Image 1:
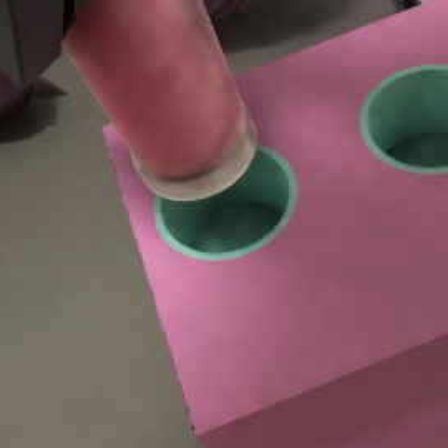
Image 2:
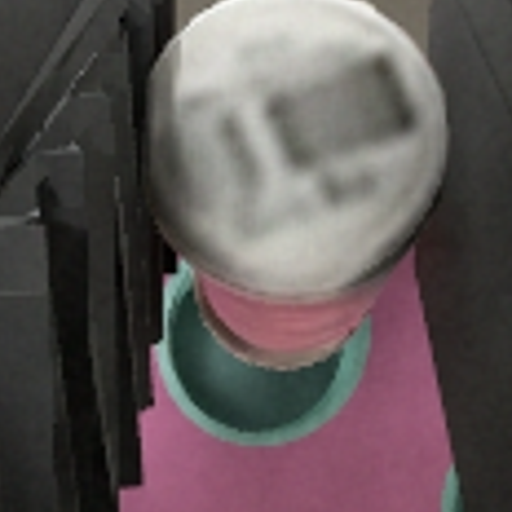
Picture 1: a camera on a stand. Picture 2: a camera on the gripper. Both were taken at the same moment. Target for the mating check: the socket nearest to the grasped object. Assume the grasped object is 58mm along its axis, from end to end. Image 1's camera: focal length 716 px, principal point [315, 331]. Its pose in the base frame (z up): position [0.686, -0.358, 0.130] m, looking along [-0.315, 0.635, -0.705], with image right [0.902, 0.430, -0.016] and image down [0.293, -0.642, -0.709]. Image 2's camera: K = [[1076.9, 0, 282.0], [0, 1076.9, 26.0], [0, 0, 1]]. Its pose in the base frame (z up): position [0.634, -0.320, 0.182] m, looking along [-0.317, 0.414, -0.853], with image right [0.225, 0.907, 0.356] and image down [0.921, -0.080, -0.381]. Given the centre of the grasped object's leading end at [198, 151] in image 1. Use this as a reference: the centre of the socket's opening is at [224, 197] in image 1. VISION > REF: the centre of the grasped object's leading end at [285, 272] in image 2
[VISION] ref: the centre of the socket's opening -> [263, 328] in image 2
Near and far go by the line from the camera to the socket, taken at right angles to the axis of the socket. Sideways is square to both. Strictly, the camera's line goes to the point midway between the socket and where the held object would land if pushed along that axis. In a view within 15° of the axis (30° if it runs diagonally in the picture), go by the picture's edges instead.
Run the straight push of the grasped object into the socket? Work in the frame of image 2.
No. Tilt the grasped object's rear end 3.0 degrees right, pivoting on its leading end. Shift the grasped object 2.2 mm left and 5.8 mm down in the image. Then guide it straight in.
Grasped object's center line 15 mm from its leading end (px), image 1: [163, 84]
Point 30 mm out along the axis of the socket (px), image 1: [167, 54]
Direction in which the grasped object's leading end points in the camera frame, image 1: [0.21, 0.45, 0.87]
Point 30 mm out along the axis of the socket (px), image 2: [278, 303]
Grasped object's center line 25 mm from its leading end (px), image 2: [288, 229]
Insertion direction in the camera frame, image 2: [-0.06, 0.34, 0.94]
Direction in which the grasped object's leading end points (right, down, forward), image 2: [-0.01, 0.37, 0.93]
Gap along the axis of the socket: 6.0 mm
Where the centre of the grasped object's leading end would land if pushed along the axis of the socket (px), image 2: [282, 278]
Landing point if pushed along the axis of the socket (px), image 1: [208, 175]
